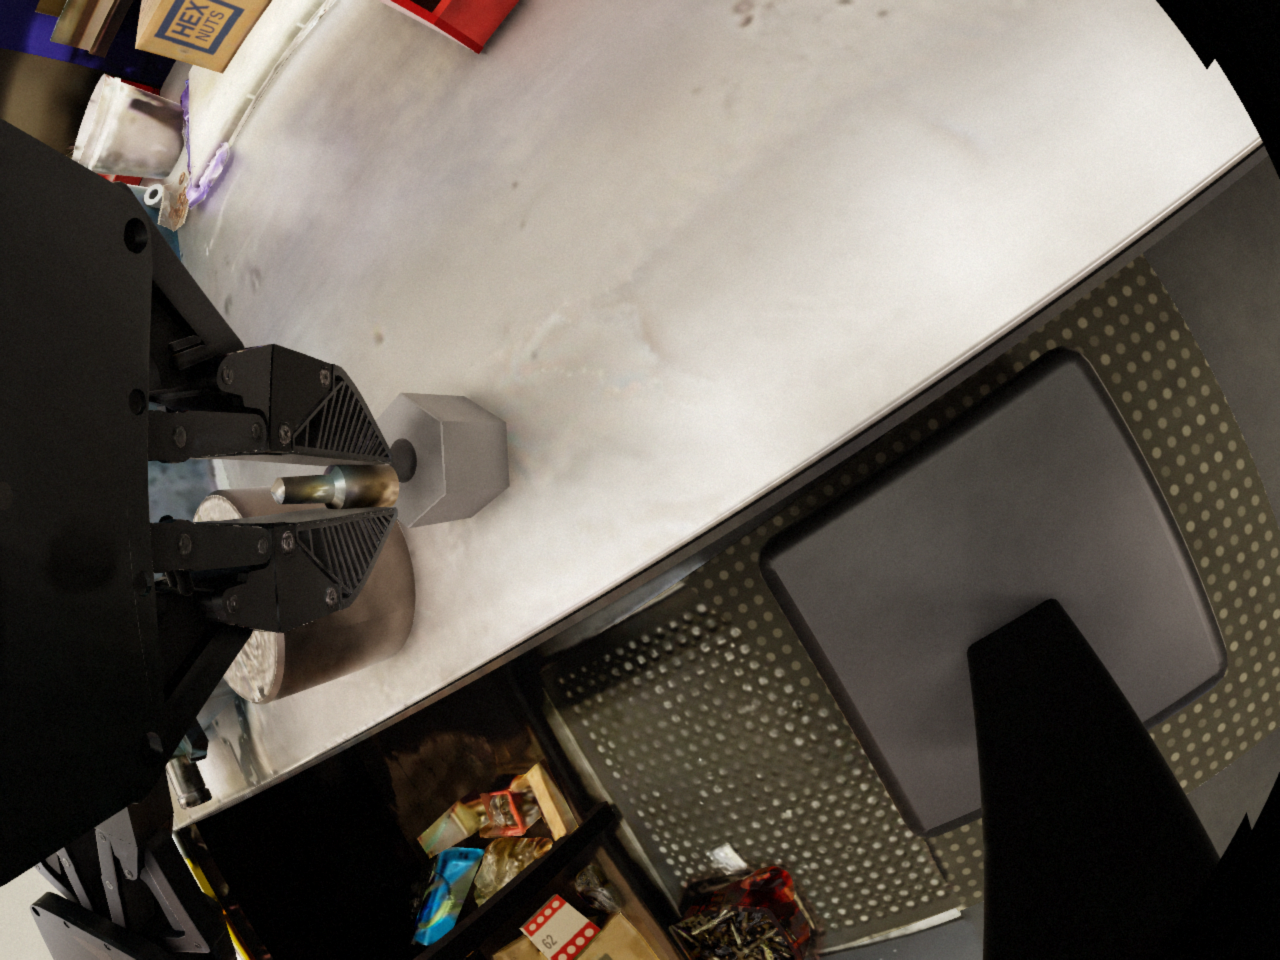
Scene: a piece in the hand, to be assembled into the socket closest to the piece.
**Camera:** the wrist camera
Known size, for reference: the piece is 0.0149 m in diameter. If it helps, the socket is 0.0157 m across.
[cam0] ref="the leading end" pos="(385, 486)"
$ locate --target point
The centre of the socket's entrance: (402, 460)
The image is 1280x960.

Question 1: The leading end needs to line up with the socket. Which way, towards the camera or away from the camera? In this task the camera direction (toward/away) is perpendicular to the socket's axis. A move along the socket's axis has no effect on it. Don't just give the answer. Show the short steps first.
Leading end at (385, 486), socket at (402, 460)
Gap along the axis ≈ 10.7 mm
Pushed straight in, it lands at (408, 483)
Its miss has a component of 4.8 px towards the camera
Scale that way ≈ 1.82 px/mm
Offset = 4.8 / 1.82 = 2.6 mm
Answer: away

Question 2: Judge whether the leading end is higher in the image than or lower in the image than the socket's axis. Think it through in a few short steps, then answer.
Leading end at (385, 486), socket at (402, 460)
Gap along the axis ≈ 10.7 mm
Pushed straight in, it lands at (408, 483)
Its miss has a component of 23.8 px down in the image
Scale that way ≈ 2.84 px/mm
Offset = 23.8 / 2.84 = 8.4 mm
Answer: lower

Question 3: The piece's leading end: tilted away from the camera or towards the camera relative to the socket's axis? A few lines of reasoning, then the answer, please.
Leading end at (385, 486)
30 mm back along its center line: (311, 489)
If it were straight, that would be at (312, 493)
The difference has a component of 1.5 px away from the camera
At about 1.67 px/mm, that's 1.5 / 1.67 = 0.9 mm
Its rear end leans asin(0.9 / 30) = 2° that way, so its leading end points towards the camera
Answer: towards

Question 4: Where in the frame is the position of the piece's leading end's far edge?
(372, 486)

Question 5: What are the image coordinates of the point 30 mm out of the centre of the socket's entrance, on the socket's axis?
(333, 464)

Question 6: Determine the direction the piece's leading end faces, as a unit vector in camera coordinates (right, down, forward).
[0.48, -0.03, 0.88]

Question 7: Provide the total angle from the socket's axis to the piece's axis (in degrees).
3°

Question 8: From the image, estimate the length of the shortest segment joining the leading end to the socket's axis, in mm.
8.8 mm
